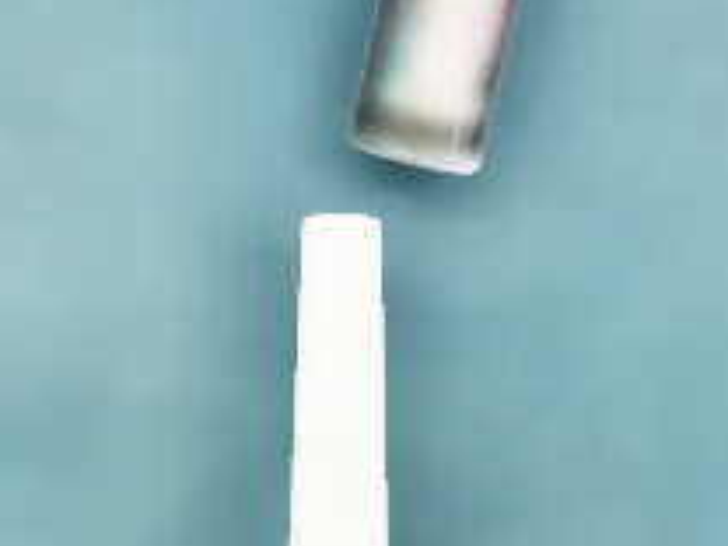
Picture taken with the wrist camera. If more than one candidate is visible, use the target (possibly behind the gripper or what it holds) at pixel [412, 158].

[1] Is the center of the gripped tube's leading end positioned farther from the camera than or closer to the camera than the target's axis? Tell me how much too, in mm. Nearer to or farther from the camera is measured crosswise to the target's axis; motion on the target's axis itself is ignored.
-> Unclear from this view: somewhere between 16.0 mm closer and 2.0 mm closer. A closer look or another angle would help.
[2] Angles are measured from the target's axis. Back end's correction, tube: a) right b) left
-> b
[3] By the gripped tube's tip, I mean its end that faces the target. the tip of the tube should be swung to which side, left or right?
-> right
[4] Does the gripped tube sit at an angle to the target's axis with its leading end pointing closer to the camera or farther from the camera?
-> Farther
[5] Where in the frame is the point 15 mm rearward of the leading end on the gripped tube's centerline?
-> [339, 414]
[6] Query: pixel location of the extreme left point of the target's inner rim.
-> [356, 145]
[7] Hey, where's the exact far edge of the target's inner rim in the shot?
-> [412, 153]
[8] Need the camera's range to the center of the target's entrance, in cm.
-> 15.5 cm
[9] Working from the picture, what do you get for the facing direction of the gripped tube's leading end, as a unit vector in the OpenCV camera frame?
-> [0.01, -1.00, -0.07]
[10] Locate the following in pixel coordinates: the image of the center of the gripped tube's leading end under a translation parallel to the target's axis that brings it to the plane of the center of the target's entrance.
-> [355, 155]
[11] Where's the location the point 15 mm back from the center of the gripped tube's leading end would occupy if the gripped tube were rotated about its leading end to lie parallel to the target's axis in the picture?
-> [301, 405]
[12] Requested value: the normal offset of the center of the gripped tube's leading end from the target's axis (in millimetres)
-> 9.8
